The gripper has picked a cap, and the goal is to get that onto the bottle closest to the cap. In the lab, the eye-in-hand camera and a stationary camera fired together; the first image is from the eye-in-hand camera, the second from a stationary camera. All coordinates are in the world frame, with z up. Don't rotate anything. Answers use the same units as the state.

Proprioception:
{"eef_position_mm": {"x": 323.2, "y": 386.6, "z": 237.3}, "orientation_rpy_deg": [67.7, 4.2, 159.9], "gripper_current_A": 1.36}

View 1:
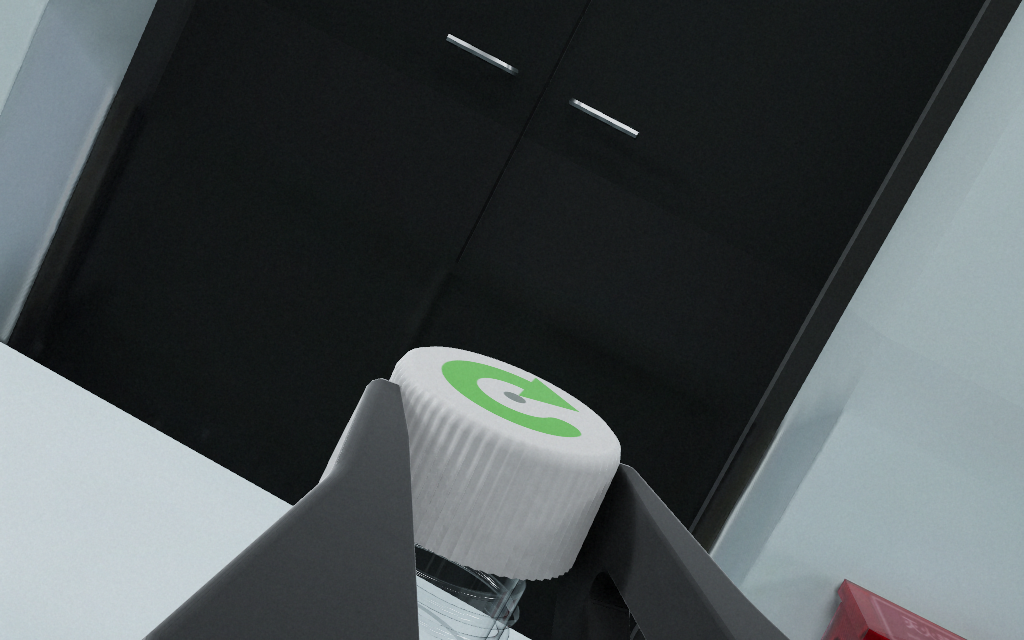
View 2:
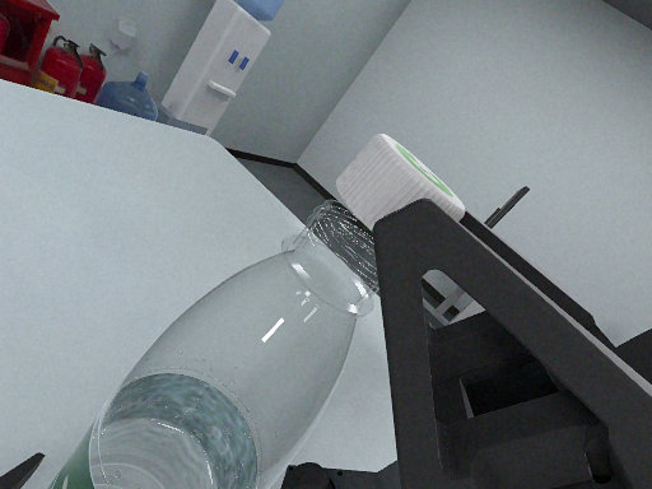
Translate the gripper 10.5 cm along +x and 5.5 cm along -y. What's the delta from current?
{"x": 105.0, "y": -55.0, "z": 0.0}

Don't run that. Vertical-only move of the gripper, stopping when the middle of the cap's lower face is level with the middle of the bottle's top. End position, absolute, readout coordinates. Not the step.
{"x": 323.2, "y": 386.6, "z": 232.2}
